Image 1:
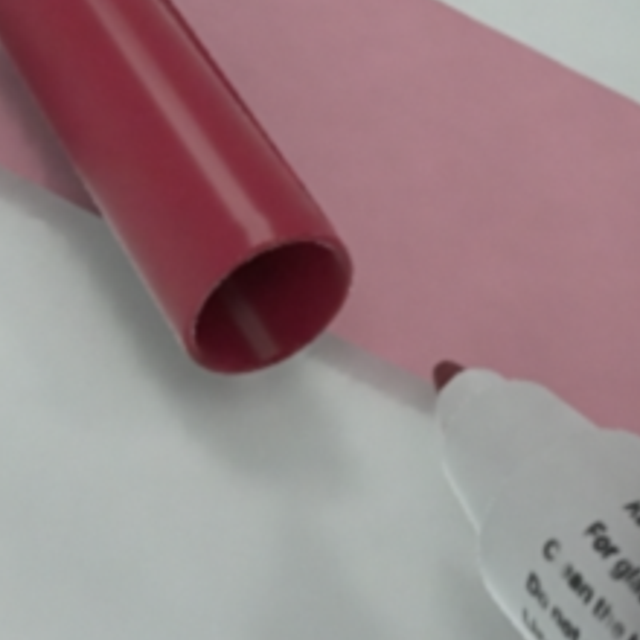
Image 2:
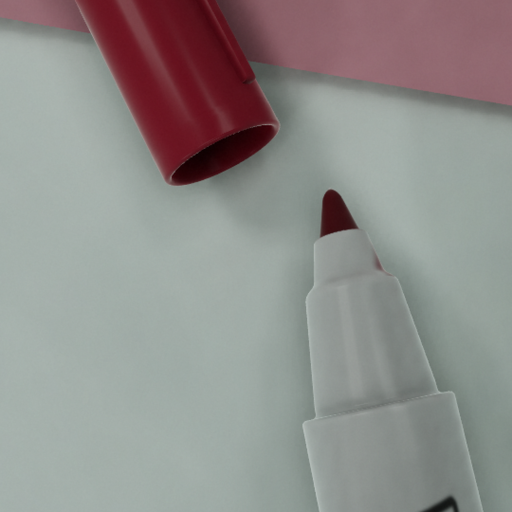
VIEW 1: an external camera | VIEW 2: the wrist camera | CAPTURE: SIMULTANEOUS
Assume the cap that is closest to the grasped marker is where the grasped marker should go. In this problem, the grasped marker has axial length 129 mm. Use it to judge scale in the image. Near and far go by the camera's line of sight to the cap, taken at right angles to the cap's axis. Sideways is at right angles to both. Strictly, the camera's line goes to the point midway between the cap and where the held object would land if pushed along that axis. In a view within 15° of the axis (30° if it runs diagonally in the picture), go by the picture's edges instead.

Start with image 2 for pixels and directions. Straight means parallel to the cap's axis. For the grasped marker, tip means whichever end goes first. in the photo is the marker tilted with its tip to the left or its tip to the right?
right

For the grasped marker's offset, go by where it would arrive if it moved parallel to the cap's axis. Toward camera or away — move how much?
4.6 mm away from the camera.

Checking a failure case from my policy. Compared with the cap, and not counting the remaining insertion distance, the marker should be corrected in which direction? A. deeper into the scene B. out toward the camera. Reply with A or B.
A

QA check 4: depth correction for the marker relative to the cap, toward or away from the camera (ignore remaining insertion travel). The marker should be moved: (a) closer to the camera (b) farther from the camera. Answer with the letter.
b

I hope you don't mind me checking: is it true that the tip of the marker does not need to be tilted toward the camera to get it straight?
No

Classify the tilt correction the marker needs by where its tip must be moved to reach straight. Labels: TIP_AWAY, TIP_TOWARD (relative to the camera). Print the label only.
TIP_TOWARD

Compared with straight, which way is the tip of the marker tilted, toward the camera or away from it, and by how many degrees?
Away from the camera, 12°

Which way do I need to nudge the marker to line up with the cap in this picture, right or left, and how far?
Left, 9.2 mm

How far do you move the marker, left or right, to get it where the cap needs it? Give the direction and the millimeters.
9.2 mm left

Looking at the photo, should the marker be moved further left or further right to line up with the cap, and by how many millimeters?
Further left, 9.2 mm
